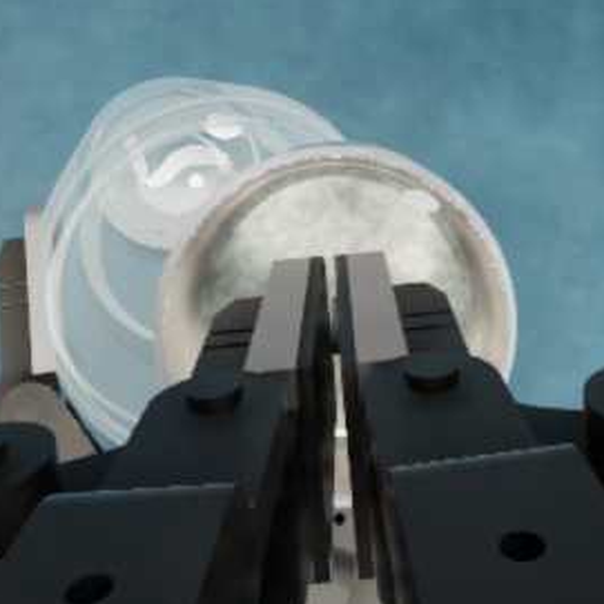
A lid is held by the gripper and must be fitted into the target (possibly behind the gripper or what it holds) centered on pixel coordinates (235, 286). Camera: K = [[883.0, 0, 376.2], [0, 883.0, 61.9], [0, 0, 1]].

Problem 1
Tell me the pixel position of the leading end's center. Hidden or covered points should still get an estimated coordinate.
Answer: (337, 284)
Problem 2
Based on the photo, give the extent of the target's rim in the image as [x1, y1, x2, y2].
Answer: [65, 127, 388, 446]
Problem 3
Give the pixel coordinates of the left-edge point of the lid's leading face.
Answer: (191, 285)
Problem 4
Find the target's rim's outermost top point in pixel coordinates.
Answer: (235, 125)
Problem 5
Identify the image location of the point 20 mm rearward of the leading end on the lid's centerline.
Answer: (336, 324)
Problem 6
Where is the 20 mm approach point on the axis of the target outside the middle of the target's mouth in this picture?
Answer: (251, 320)
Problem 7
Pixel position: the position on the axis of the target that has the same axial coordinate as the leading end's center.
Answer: (241, 299)
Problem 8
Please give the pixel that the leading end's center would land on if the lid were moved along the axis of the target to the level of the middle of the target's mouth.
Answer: (326, 273)
